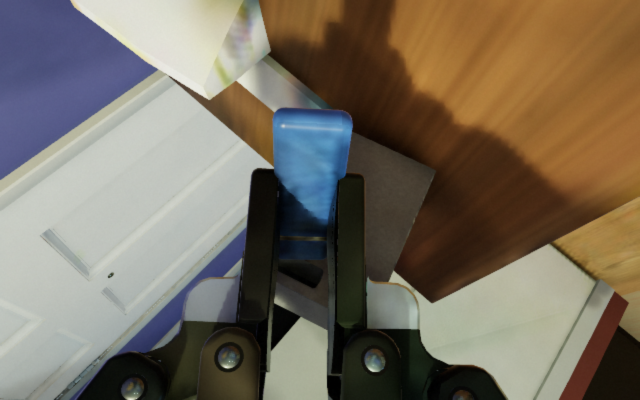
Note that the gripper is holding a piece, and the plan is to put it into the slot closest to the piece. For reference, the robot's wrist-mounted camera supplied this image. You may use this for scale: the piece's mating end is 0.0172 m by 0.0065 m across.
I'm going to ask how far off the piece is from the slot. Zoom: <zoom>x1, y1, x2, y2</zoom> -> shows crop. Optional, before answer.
<zoom>200, 100, 420, 320</zoom>
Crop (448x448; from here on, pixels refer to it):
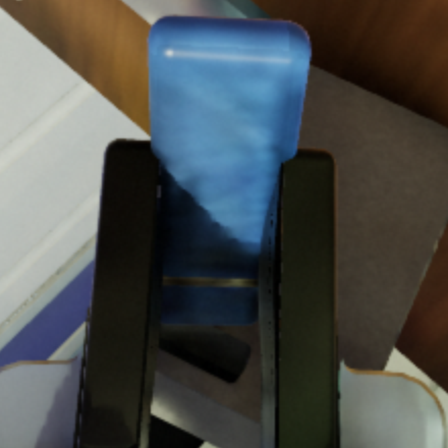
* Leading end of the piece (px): [204, 314]
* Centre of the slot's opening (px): [196, 342]
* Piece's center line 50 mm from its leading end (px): [234, 79]
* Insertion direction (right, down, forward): [-0.11, 0.45, 0.88]
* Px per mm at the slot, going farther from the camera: 5.9
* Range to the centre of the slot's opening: 15.9 cm
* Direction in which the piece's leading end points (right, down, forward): [-0.10, 0.61, 0.79]
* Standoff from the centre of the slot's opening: 13.6 mm
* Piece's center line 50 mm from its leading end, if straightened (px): [239, 145]
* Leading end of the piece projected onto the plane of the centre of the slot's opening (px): [198, 343]
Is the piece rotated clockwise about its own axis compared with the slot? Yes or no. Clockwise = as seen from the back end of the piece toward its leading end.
No
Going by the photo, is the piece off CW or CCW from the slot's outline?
It's off 27° CCW.
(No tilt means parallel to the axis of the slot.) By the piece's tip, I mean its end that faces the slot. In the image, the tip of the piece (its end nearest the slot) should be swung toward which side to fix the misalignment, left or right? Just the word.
left
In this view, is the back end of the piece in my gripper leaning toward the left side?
Yes
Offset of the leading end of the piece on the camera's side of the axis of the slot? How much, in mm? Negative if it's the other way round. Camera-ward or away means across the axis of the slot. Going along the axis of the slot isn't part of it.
+0.2
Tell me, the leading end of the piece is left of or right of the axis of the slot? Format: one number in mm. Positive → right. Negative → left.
+0.5
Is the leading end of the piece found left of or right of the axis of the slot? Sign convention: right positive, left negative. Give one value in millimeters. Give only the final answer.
+0.5
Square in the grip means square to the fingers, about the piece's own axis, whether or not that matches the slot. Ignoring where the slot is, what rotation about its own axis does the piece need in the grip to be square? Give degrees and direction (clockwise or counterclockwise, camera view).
4° clockwise
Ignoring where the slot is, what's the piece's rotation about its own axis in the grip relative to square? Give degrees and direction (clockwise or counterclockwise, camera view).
4° counterclockwise
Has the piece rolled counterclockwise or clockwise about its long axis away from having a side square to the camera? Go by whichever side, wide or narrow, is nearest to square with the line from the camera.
Counterclockwise
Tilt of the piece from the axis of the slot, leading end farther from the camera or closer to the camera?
Closer
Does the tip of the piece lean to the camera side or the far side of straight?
It leans to the camera side, by 10°.
